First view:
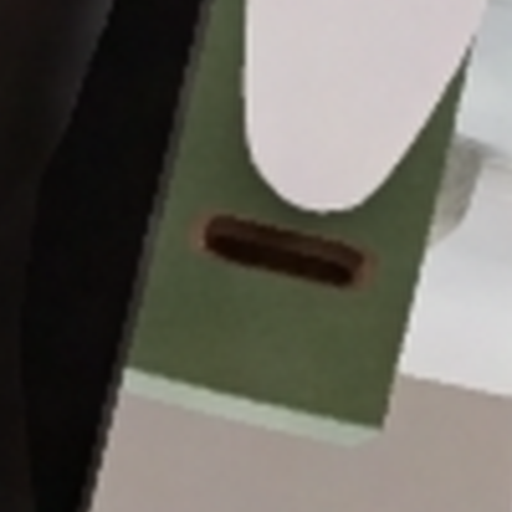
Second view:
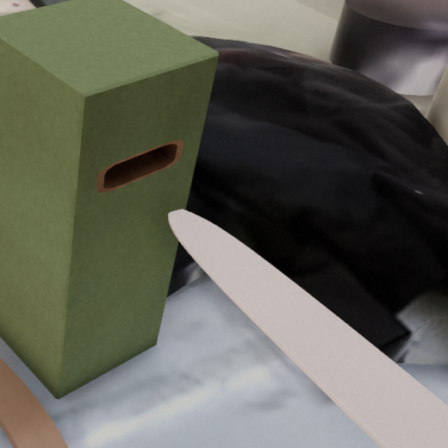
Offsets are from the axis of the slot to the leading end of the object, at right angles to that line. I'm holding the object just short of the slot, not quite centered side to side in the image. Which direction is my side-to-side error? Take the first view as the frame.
Rightward.
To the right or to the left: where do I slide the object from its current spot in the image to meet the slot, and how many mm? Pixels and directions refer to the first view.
To the left, 1 mm
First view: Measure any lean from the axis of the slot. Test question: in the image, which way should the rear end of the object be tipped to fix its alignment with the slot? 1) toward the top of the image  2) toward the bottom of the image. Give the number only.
2
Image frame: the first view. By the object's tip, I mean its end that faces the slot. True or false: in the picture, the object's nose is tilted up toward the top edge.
False
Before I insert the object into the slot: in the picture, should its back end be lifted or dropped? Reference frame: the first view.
Dropped
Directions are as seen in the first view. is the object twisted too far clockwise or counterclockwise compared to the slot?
clockwise
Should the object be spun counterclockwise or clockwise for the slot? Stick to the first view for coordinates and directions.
Counterclockwise
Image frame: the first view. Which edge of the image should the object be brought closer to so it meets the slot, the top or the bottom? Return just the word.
bottom
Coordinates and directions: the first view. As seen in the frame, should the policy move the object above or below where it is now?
Below
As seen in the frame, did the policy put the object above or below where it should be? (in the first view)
Above
